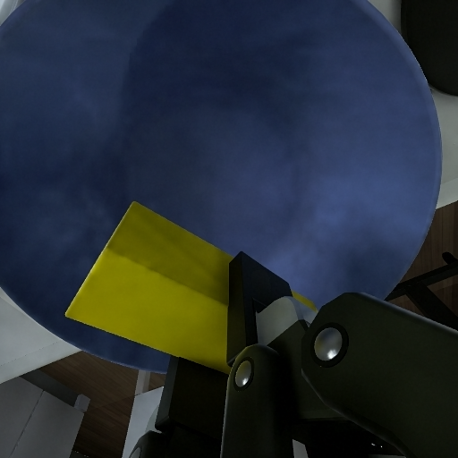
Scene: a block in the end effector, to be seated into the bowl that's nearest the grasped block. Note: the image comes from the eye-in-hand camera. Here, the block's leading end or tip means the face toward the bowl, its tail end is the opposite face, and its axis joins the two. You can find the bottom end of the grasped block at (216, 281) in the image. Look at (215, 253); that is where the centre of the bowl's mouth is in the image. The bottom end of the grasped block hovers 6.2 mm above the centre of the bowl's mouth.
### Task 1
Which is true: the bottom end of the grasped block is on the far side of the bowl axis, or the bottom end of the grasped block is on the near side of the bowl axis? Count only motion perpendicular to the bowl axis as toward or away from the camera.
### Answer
far side
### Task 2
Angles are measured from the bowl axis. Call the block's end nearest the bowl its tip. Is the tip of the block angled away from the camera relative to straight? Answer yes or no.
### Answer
yes
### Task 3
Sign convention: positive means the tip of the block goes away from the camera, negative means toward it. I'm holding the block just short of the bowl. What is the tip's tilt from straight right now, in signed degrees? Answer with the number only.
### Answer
2
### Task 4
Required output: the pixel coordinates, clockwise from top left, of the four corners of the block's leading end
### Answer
(134, 199), (313, 301), (273, 336), (99, 256)
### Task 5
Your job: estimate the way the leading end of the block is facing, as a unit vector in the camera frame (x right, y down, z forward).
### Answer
[-0.08, -0.50, 0.86]
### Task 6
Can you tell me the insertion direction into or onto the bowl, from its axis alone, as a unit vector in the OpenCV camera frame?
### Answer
[-0.08, -0.52, 0.85]
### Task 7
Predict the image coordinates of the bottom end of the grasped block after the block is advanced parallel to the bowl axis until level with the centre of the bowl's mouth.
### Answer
(216, 270)
